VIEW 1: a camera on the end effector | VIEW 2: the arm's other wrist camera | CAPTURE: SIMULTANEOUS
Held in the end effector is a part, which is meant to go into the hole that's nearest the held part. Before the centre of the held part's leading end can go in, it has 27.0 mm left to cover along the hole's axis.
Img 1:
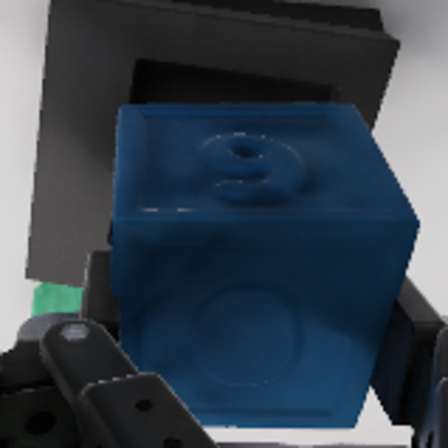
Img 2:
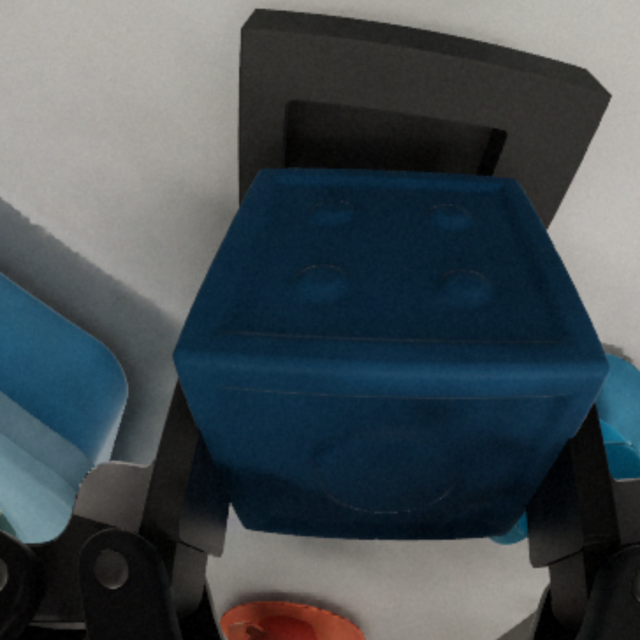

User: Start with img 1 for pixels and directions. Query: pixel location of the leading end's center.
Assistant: (224,203)
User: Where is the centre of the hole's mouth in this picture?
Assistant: (216,171)
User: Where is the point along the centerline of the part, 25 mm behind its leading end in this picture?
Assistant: (234,257)
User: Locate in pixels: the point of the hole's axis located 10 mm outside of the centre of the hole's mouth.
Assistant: (218,183)
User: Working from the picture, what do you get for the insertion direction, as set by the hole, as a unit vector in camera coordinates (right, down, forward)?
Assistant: [0.11, -0.50, 0.86]
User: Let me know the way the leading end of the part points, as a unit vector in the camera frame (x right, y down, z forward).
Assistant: [0.06, -0.64, 0.77]
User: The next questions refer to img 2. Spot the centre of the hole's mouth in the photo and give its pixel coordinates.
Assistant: (381,201)
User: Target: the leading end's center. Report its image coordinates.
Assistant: (383,273)
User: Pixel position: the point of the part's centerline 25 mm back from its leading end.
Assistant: (383,351)
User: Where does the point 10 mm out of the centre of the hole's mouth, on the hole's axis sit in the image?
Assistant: (382,225)
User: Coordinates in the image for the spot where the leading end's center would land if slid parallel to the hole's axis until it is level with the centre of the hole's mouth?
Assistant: (379,202)
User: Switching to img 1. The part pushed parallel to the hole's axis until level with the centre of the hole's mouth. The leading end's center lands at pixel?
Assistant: (218,170)
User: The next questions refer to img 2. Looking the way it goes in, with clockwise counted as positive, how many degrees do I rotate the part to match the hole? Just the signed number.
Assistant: +8
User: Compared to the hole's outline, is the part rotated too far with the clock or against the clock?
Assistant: against
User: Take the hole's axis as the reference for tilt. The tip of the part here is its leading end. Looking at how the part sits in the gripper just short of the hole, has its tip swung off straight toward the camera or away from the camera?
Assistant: Its tip has swung 10° away from the camera.
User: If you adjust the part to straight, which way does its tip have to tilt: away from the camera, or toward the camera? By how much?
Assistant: Toward the camera, 10 degrees
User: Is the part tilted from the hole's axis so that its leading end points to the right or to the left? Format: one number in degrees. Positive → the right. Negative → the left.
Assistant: 2
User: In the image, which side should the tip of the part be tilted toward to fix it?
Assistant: Left
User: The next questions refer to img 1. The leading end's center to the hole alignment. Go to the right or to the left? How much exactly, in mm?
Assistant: left, 0.6 mm
